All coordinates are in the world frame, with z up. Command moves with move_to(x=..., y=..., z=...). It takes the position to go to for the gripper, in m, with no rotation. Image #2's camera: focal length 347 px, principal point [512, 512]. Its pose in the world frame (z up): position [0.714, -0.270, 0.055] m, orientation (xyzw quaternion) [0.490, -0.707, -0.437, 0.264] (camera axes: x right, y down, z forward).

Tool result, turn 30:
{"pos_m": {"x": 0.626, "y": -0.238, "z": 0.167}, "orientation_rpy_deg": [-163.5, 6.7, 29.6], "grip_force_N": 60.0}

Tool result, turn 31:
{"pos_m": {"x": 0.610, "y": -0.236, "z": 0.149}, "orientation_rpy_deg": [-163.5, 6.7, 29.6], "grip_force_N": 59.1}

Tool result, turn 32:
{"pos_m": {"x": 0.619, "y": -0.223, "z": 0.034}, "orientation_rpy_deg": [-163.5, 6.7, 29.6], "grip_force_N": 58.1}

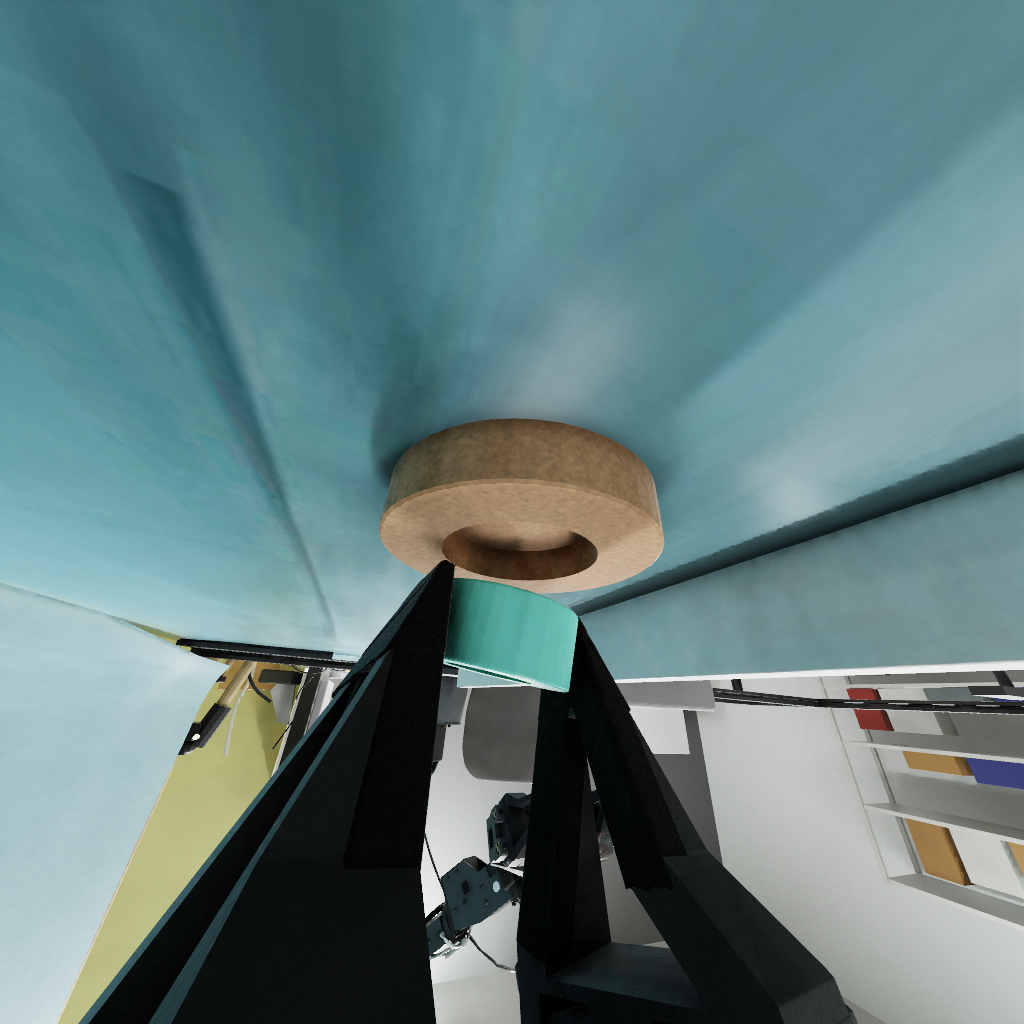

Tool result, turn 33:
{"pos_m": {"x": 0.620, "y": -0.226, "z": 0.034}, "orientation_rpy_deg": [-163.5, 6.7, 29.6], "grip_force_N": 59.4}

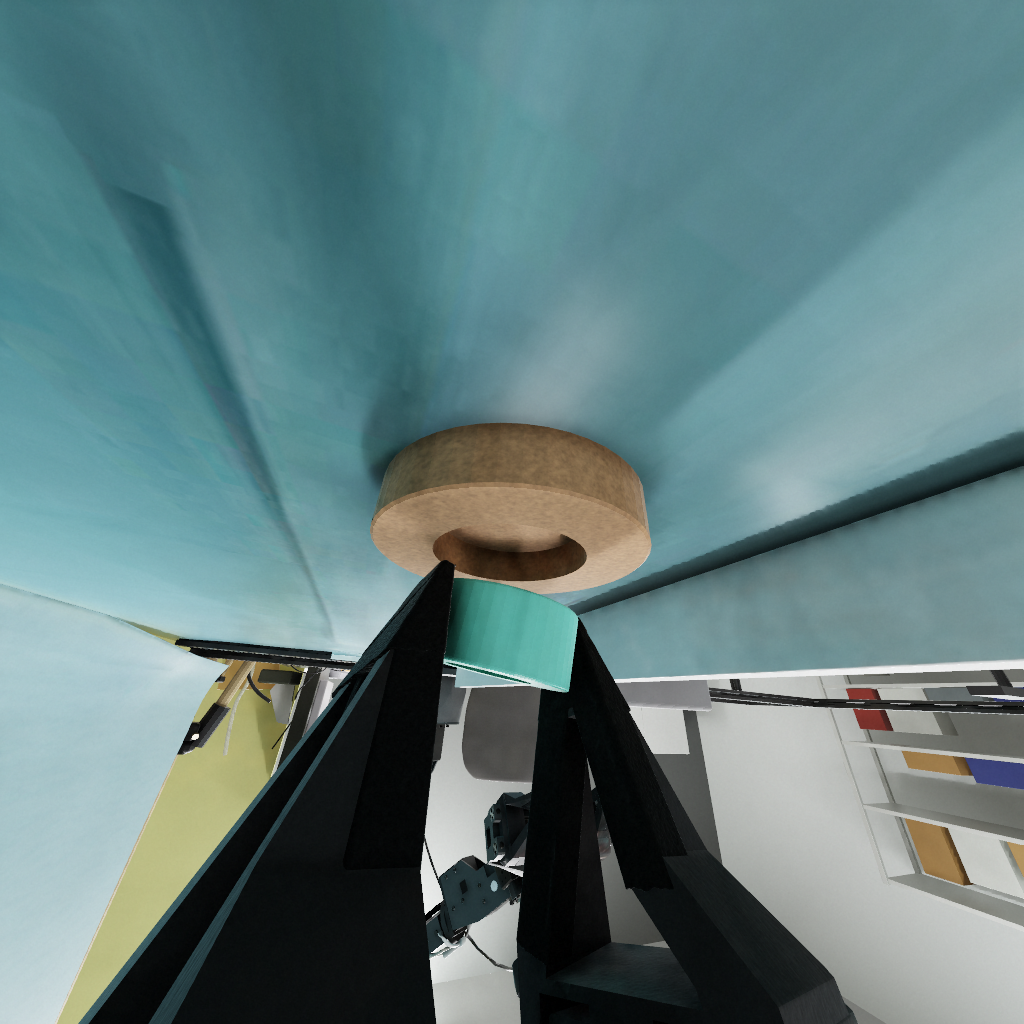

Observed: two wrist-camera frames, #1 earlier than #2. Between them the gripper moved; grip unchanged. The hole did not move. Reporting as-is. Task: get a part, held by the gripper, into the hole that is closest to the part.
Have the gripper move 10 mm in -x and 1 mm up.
move_to(x=0.610, y=-0.226, z=0.035)
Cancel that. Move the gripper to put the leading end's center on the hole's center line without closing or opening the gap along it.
move_to(x=0.622, y=-0.227, z=0.034)
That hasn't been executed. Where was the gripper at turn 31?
{"x": 0.610, "y": -0.236, "z": 0.149}
